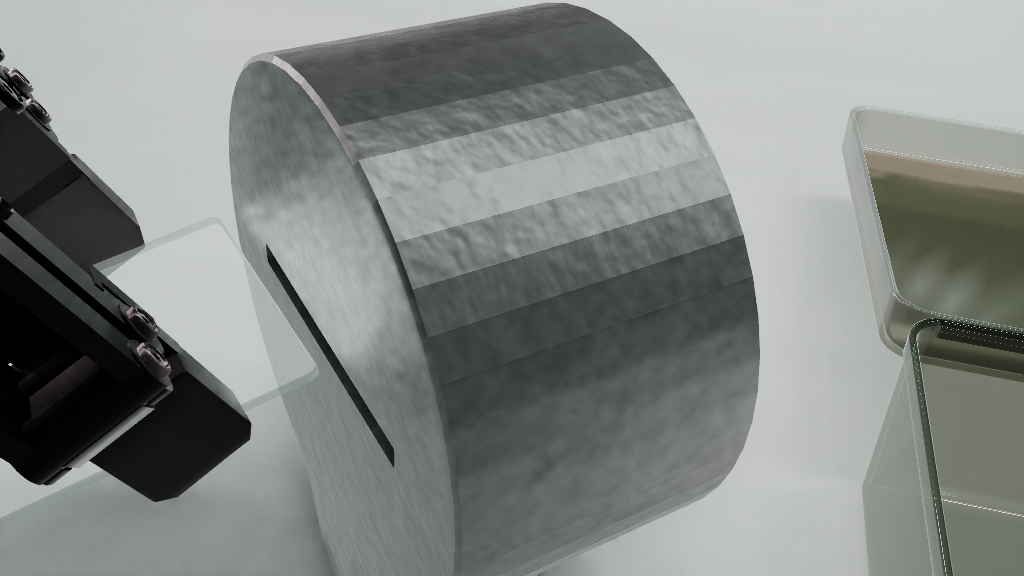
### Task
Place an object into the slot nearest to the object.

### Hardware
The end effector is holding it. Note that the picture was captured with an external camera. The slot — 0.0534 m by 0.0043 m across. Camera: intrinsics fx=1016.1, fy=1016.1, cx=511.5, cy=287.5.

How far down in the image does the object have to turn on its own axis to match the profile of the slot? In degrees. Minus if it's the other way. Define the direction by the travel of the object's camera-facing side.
+4
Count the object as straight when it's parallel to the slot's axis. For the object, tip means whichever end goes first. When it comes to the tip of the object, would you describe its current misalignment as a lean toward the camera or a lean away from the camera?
Toward
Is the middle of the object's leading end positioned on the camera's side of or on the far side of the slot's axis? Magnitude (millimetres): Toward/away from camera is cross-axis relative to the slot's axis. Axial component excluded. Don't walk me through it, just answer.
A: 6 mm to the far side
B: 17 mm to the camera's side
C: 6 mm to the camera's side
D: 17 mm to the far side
D
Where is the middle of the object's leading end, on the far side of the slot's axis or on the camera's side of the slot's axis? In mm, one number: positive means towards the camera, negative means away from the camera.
-17
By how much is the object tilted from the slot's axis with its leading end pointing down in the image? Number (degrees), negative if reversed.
-8
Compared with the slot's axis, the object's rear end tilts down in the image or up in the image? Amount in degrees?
Down, 8°
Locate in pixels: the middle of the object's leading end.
(265, 287)
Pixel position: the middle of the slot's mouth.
(323, 345)
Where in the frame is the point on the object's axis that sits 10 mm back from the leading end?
(211, 311)
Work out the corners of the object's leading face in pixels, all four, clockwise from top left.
(218, 214), (318, 367), (321, 375), (221, 221)
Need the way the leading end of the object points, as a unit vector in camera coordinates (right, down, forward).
[0.85, -0.41, 0.33]
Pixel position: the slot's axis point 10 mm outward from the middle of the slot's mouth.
(263, 363)
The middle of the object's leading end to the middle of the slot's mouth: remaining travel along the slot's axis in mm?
3 mm
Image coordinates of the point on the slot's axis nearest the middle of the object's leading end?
(308, 349)
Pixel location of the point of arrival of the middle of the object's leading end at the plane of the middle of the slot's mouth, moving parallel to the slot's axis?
(279, 283)
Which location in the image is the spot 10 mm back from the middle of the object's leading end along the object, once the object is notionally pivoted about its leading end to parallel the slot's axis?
(208, 303)
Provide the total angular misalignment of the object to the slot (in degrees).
10°
